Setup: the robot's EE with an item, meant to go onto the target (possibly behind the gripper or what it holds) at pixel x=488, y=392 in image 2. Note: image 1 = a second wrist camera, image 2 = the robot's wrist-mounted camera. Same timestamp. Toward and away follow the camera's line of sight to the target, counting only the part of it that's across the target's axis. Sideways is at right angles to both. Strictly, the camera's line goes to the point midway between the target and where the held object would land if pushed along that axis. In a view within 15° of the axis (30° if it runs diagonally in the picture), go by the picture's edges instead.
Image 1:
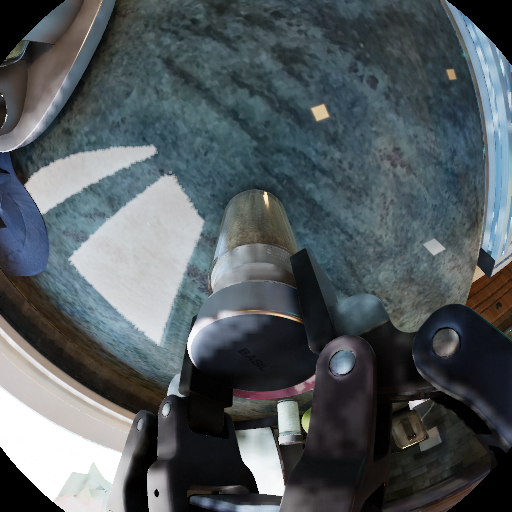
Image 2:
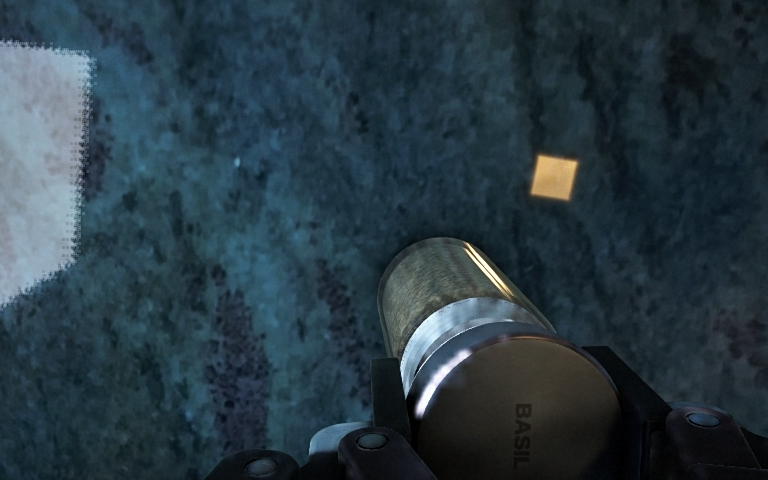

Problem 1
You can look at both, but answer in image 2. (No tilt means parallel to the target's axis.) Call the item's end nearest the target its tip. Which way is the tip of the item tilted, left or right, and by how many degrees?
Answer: Left, 4.3 degrees
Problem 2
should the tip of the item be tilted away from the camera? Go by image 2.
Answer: no
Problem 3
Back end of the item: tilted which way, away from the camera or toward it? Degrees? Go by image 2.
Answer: Toward the camera, 4.7°
